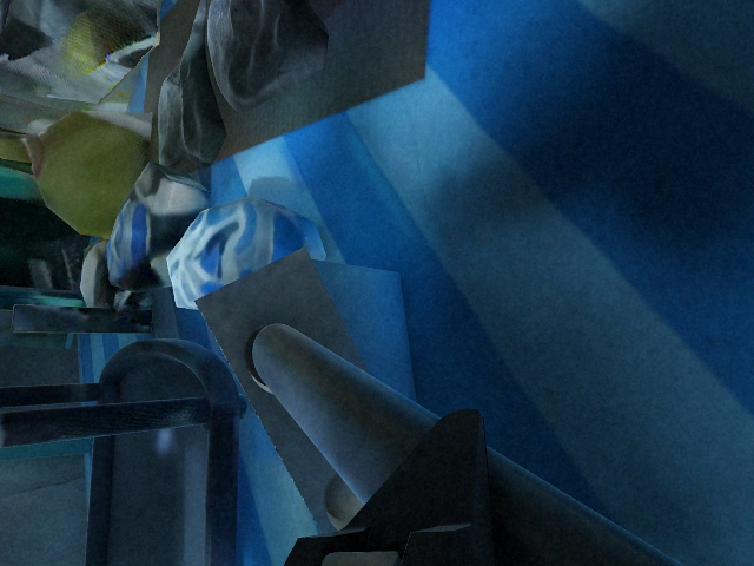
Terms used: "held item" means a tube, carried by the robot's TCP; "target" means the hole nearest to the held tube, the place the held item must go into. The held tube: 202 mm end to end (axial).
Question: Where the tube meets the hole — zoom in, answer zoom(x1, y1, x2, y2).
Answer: zoom(180, 250, 420, 490)
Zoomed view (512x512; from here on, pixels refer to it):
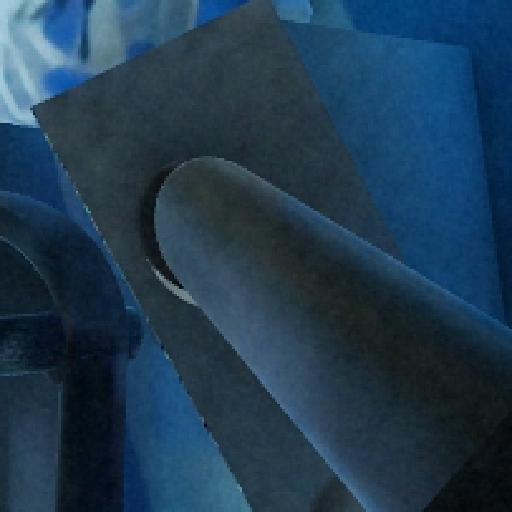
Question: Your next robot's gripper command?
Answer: Swing the tube's tail end 7° left and 7° up in the image, pivoting on its leading end. Move the tube 2 mm left and 2 mm down in the image. Then push it straight in.
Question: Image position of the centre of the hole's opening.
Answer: (205, 234)
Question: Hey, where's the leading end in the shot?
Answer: (223, 233)
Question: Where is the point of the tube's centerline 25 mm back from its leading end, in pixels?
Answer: (257, 264)
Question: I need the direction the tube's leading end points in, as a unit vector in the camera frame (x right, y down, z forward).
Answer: [-0.42, -0.07, 0.90]
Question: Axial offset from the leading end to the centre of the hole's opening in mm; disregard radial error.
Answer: Unclear from nearly end-on: about 2 to 25 mm. A side view would settle it.
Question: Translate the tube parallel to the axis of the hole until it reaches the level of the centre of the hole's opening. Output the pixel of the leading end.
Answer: (213, 225)
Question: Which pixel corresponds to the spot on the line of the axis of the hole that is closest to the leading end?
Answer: (214, 243)
